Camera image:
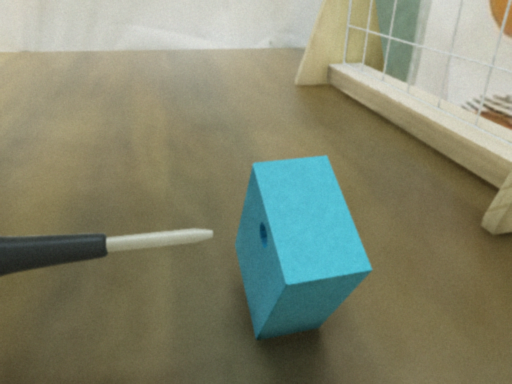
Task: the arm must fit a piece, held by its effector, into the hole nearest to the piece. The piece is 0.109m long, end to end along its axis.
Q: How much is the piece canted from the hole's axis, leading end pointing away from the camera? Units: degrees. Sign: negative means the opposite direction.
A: -5
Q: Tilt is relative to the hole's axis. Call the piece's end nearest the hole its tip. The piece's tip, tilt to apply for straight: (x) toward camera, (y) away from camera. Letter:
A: y
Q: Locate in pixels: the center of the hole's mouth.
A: (263, 235)
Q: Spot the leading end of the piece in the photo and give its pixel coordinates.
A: (212, 233)
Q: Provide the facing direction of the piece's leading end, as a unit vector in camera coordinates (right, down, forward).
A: [0.98, -0.09, 0.16]
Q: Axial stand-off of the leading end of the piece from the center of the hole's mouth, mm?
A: 17 mm
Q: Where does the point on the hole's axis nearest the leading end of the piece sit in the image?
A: (214, 242)
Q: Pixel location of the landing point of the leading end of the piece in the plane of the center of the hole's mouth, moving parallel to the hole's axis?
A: (261, 226)
